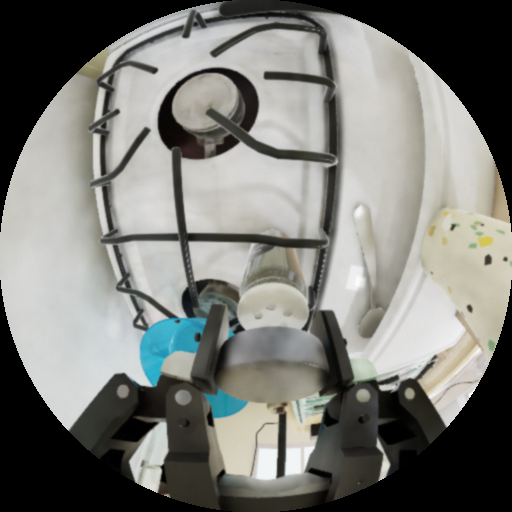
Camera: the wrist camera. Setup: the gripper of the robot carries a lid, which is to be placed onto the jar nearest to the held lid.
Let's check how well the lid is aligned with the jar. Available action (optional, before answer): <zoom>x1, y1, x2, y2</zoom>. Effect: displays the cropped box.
<zoom>190, 230, 360, 400</zoom>
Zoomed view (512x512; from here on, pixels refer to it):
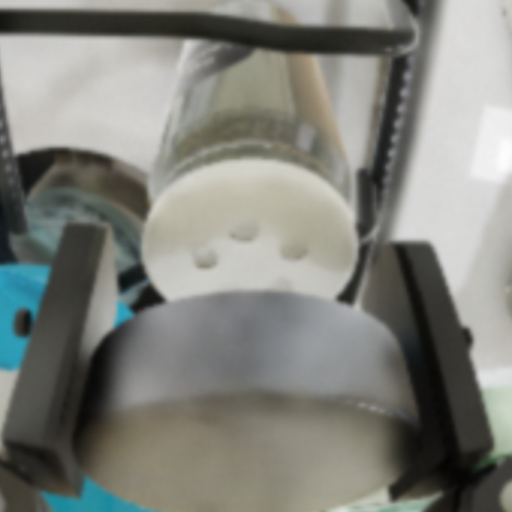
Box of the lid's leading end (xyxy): [90, 286, 402, 450]

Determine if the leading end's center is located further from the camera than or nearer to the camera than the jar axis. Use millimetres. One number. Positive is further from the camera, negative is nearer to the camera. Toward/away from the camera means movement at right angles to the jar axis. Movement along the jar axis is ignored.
-2
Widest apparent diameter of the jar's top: 217 px
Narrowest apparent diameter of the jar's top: 153 px
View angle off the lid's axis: 58.3 degrees
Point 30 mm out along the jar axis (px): (249, 411)
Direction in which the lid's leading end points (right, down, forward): [0.05, -0.42, 0.90]
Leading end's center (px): (246, 387)
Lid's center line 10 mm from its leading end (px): (247, 449)
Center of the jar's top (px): (250, 265)

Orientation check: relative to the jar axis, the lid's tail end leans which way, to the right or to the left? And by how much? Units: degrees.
1.1 degrees right
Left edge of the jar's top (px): (140, 264)
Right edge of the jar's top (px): (359, 261)
